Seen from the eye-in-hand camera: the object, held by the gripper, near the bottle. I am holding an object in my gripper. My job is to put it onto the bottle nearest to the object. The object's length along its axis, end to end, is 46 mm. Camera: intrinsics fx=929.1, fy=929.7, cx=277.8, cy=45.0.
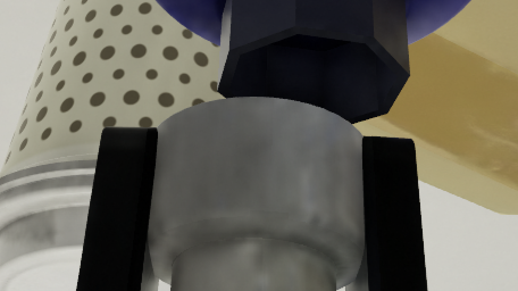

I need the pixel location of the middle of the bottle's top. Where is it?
(312, 83)

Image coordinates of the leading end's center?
(258, 153)

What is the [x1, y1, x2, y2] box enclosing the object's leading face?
[147, 94, 369, 202]

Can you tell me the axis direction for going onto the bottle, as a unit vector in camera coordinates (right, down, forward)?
[0.02, -0.82, 0.58]

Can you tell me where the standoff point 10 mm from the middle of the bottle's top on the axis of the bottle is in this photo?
(312, 157)

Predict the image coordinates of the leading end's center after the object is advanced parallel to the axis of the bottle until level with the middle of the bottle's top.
(259, 135)

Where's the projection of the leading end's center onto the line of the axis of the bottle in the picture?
(312, 102)

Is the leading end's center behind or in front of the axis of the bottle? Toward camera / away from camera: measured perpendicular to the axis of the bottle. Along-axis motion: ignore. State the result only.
Behind

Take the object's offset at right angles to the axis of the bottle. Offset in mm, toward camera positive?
-12.8 mm

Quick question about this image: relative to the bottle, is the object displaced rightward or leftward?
It's displaced leftward.

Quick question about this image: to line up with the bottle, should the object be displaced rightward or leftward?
It should be displaced rightward.

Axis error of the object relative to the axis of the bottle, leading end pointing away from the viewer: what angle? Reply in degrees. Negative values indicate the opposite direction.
0

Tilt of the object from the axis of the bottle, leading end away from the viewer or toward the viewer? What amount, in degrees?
0 degrees
